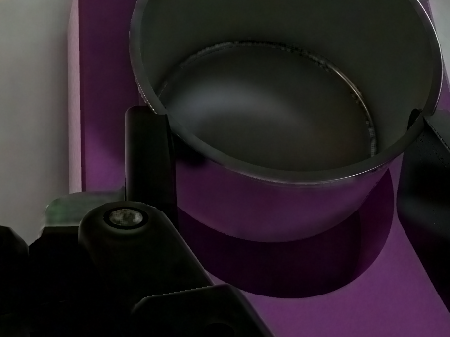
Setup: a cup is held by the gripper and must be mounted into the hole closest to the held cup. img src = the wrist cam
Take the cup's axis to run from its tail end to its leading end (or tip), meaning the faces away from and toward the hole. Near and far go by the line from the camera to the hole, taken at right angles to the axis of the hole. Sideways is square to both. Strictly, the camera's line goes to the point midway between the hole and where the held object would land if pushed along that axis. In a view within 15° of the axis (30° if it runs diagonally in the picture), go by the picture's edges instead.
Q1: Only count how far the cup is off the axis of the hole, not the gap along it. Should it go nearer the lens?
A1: Yes

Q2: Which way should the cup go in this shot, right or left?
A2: It should go right.

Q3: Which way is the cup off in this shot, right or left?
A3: It's off to the left.

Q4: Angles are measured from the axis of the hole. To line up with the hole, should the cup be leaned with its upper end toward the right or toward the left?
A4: Its upper end should be leaned toward the right.

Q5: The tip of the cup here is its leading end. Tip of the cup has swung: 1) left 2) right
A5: 2
